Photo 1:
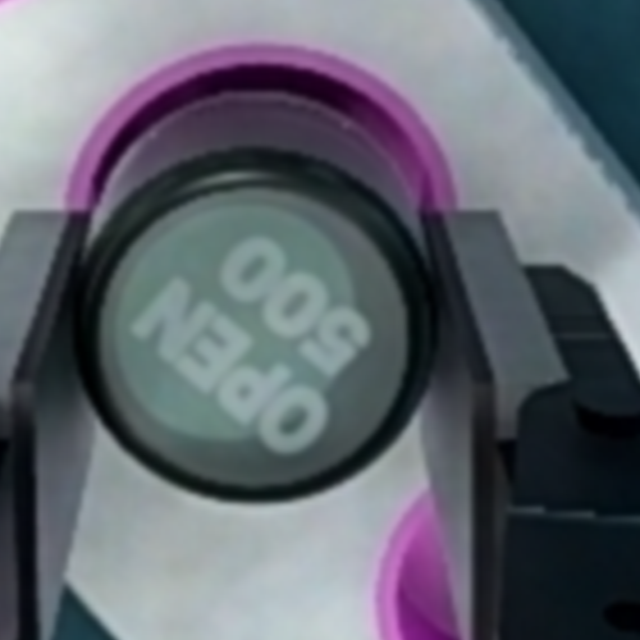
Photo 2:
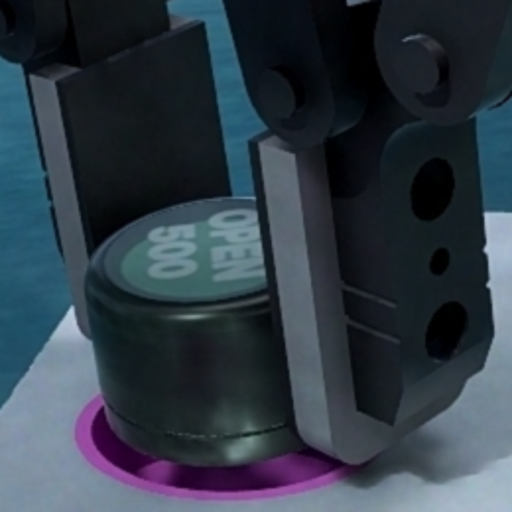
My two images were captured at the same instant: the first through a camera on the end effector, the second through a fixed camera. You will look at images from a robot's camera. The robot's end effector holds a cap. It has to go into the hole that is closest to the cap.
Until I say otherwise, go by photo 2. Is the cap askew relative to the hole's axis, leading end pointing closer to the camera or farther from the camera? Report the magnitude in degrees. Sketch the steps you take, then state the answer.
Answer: Leading end at (232, 394)
10 mm back along its center line: (220, 318)
If it were straight, that would be at (227, 313)
The difference has a component of 3.7 px closer to the camera
At about 3.45 px/mm, that's 3.7 / 3.45 = 1.1 mm
Its rear end leans asin(1.1 / 10) = 6° that way, so its leading end points farther from the camera
Answer: farther, 6°

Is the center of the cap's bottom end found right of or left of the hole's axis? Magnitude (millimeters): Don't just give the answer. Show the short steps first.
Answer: Leading end at (232, 394), hole at (231, 423)
Gap along the axis ≈ 3.7 mm
Pushed straight in, it lands at (234, 424)
Its miss has a component of 3.5 px right
Scale that way ≈ 8.72 px/mm
Offset = 3.5 / 8.72 = 0.4 mm
Answer: right, 0.4 mm

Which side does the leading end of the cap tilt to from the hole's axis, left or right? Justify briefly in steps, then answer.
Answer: Leading end at (232, 394)
10 mm back along its center line: (220, 318)
If it were straight, that would be at (227, 313)
The difference has a component of 7.4 px left
At about 8.87 px/mm, that's 7.4 / 8.87 = 0.8 mm
Its rear end leans asin(0.8 / 10) = 5° that way, so its leading end points right
Answer: right
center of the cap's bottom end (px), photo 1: (257, 250)
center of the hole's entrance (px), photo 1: (260, 229)
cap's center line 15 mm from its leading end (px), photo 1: (255, 317)
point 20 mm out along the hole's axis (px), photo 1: (266, 347)
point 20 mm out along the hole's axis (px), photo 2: (220, 261)
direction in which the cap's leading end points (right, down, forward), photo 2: [0.19, 0.93, 0.32]
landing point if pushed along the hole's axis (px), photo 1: (256, 230)

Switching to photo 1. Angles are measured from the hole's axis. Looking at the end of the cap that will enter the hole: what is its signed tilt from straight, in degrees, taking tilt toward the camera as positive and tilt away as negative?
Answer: -8°

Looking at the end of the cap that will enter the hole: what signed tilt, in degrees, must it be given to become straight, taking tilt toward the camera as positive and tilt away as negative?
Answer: 8°
